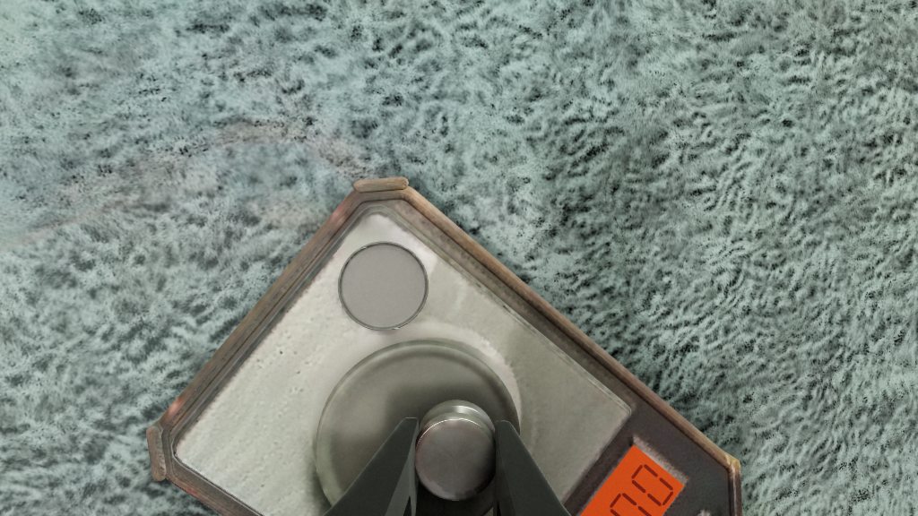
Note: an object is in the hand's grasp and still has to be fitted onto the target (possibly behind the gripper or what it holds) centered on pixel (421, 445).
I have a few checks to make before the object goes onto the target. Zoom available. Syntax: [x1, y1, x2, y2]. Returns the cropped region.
[220, 106, 630, 516]
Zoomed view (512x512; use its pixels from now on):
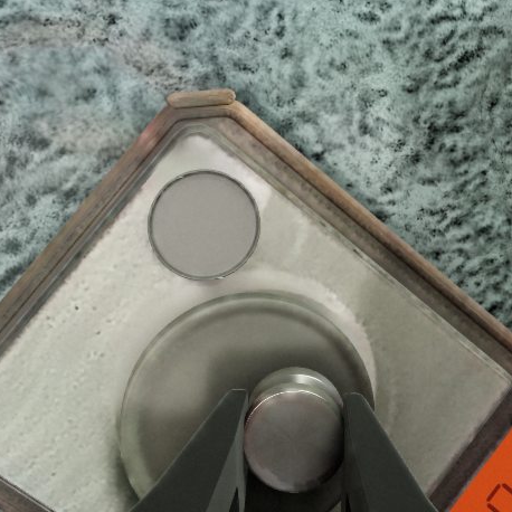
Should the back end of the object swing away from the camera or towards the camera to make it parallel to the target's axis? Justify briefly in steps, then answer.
Leading end at [295, 413]
10 mm back along its center line: [293, 439]
If it were straight, that would be at [307, 439]
The difference has a component of 4.9 px towards the camera
At about 5.99 px/mm, that's 4.9 / 5.99 = 0.8 mm
Its back end leans asin(0.8 / 10) = 5° that way, so its leading end points away from the camera
So: Away
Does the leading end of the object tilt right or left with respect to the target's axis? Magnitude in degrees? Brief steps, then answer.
Leading end at [295, 413]
10 mm back along its center line: [293, 439]
If it were straight, that would be at [307, 439]
The difference has a component of 12.3 px left
At about 6.37 px/mm, that's 12.3 / 6.37 = 1.9 mm
Its back end leans asin(1.9 / 10) = 11° that way, so its leading end points right
So: Right, 11°
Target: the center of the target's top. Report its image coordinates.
[251, 423]
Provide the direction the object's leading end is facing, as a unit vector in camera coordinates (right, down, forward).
[0.02, -0.05, 1.00]
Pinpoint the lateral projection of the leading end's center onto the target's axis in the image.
[253, 432]
